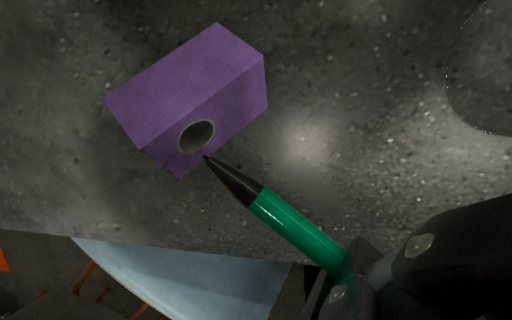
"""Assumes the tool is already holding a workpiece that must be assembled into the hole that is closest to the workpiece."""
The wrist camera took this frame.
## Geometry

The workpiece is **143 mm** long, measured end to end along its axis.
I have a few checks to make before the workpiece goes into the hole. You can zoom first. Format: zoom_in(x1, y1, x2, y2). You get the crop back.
zoom_in(150, 90, 280, 220)
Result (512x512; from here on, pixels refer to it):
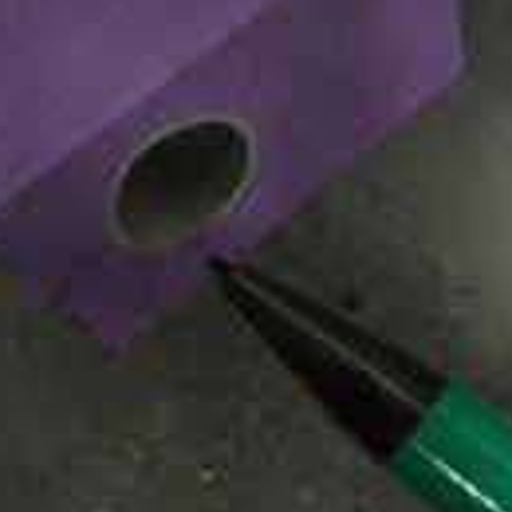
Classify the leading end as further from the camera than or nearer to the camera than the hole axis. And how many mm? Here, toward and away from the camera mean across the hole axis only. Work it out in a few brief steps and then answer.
Leading end at (209, 259), hole at (183, 184)
Gap along the axis ≈ 8.0 mm
Pushed straight in, it lands at (161, 205)
Its miss has a component of 2.3 px further from the camera
Scale that way ≈ 6.32 px/mm
Offset = 2.3 / 6.32 = 0.4 mm
=> 0.4 mm further
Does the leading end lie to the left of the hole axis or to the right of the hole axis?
Left
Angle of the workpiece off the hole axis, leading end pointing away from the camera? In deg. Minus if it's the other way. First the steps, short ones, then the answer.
If it were straight, the workpiece would be seen about 59° from end-on
It's seen about 76° from end-on
Its rear end leans 76 - 59 = 17° further from the camera, so its leading end points nearer to the camera
=> -17
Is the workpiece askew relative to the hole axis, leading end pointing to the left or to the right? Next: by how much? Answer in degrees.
10° left
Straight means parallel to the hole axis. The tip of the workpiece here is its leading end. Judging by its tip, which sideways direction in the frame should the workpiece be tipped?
Right
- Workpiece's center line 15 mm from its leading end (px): (336, 359)
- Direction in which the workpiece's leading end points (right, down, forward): [-0.79, -0.61, 0.04]
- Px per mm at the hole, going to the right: 10.5
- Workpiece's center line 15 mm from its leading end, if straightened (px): (308, 373)
